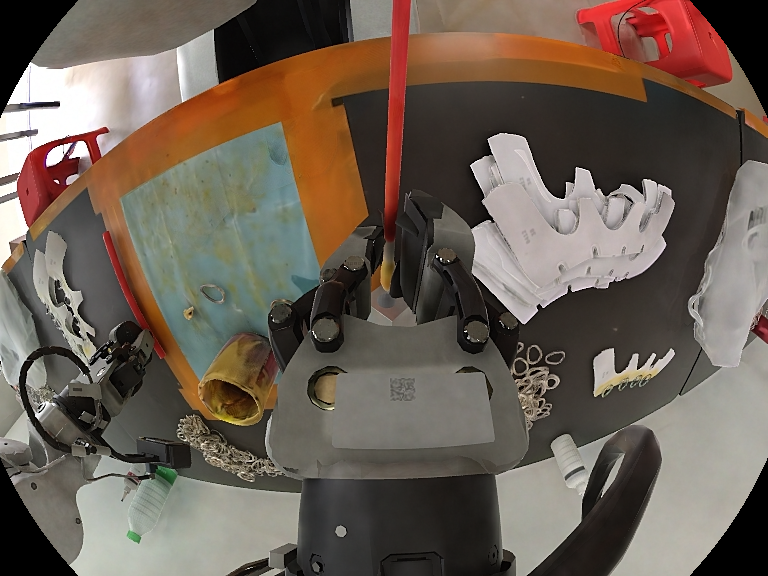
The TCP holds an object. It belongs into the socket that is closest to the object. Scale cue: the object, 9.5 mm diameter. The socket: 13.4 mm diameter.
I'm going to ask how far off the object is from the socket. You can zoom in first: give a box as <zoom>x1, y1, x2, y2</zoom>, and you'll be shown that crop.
<zoom>350, 230, 450, 330</zoom>
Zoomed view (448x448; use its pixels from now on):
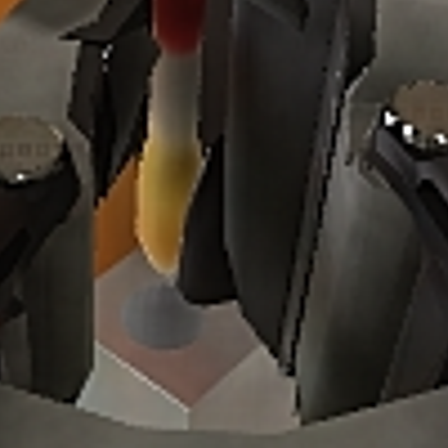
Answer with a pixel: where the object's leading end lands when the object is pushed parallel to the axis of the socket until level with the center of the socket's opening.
(165, 300)
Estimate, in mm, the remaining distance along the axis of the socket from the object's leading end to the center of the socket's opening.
5.8 mm
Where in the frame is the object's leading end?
(166, 274)
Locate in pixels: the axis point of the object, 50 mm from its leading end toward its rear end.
(179, 32)
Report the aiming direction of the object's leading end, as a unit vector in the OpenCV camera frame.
[-0.02, 0.61, 0.80]
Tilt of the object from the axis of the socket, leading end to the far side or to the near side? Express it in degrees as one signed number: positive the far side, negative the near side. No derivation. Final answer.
6.2
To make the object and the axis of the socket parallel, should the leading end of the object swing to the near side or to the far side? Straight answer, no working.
Near side
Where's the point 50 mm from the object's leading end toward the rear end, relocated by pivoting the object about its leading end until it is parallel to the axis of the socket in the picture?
(176, 5)
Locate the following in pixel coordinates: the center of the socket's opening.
(164, 316)
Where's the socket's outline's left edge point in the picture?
(120, 314)
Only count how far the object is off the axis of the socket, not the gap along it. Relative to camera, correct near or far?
Near
